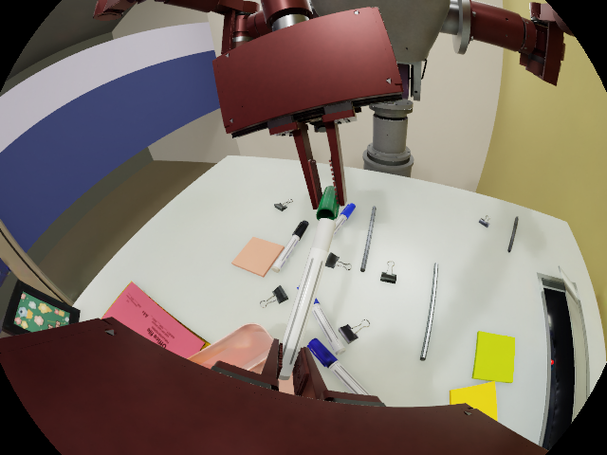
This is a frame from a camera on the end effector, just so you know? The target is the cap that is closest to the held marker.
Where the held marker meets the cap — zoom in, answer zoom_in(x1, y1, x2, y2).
zoom_in(270, 160, 390, 280)
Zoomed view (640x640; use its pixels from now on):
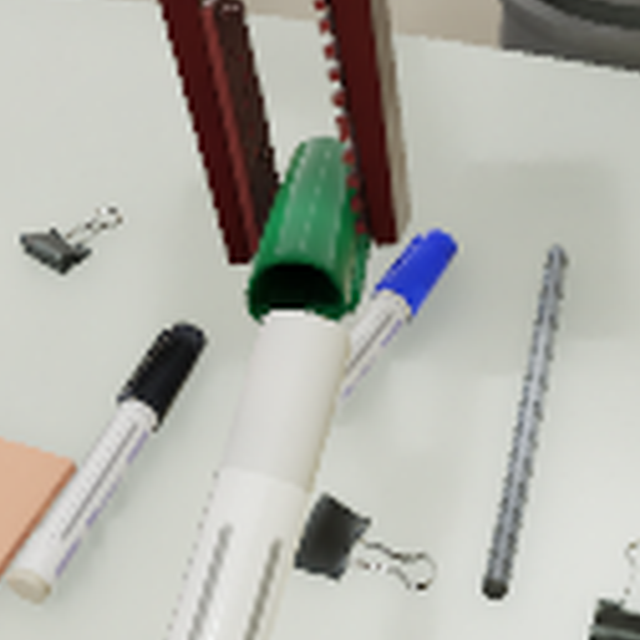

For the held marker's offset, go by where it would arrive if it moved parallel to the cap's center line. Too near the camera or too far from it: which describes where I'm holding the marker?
Too near the camera.

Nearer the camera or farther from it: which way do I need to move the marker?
Farther from it.

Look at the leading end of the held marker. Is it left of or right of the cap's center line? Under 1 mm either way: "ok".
Right

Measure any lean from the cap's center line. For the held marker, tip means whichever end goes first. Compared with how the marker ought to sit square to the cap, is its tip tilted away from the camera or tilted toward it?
Toward it

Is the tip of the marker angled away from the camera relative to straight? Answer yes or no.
no

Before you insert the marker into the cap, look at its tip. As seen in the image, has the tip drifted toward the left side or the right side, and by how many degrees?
The right side, 3 degrees

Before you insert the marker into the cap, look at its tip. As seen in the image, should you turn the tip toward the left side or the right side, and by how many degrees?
The left side, 3 degrees
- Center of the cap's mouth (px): [295, 300]
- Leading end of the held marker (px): [308, 327]
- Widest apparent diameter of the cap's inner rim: 92 px
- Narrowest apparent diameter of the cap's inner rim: 75 px
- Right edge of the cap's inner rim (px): [340, 310]
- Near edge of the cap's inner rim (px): [303, 262]
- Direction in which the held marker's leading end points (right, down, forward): [0.29, -0.92, 0.28]
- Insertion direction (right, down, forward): [0.21, -0.60, 0.77]
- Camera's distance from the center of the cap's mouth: 19.1 cm
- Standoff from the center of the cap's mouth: 0.014 m
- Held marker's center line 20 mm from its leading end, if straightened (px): [289, 416]
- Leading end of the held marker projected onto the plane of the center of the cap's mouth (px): [320, 272]
